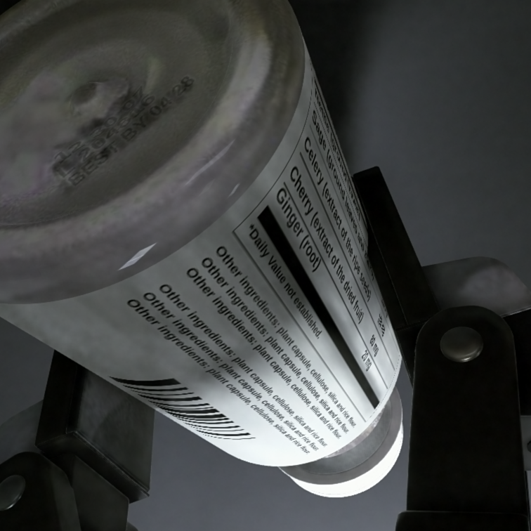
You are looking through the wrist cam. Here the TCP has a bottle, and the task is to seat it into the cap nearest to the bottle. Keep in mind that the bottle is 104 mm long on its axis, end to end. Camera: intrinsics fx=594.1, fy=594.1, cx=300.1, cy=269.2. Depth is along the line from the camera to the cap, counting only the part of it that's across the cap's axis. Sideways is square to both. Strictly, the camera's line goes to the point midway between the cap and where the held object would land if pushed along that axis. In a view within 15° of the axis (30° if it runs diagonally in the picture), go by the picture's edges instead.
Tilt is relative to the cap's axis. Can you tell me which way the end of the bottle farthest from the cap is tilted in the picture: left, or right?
Left
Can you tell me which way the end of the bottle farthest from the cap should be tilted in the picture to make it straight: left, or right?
Right
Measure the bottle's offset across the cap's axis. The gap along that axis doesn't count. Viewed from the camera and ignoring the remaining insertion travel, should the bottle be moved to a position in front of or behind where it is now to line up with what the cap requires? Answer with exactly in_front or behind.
behind
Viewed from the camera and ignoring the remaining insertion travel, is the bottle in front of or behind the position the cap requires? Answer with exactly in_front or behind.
in_front
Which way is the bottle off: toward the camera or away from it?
Toward the camera, 5.1 mm.
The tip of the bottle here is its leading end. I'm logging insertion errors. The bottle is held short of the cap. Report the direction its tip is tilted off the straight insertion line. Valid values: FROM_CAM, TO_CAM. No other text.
FROM_CAM
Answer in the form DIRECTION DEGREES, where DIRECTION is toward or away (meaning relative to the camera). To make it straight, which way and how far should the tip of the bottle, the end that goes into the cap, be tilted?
toward 10
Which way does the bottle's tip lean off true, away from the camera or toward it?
Away
